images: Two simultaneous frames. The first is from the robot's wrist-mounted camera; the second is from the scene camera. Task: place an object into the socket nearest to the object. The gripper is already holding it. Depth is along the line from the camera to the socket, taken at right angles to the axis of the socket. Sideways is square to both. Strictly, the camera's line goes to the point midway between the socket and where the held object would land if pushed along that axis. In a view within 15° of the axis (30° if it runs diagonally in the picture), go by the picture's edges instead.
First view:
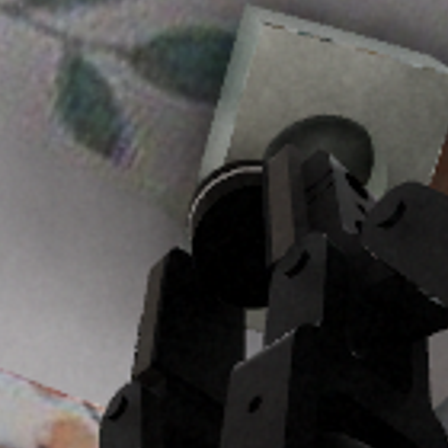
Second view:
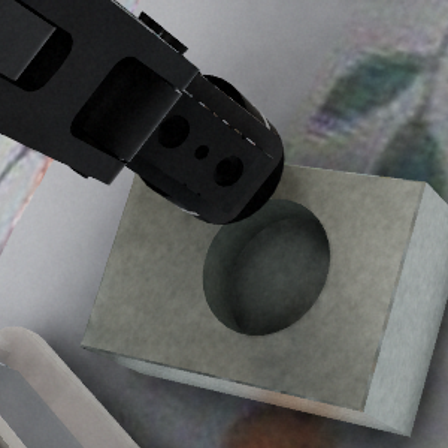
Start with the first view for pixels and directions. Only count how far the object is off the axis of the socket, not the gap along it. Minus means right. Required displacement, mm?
-19.3 mm

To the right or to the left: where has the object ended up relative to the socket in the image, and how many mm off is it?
To the left, 19.3 mm

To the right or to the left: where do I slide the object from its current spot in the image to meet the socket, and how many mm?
To the right, 19.3 mm
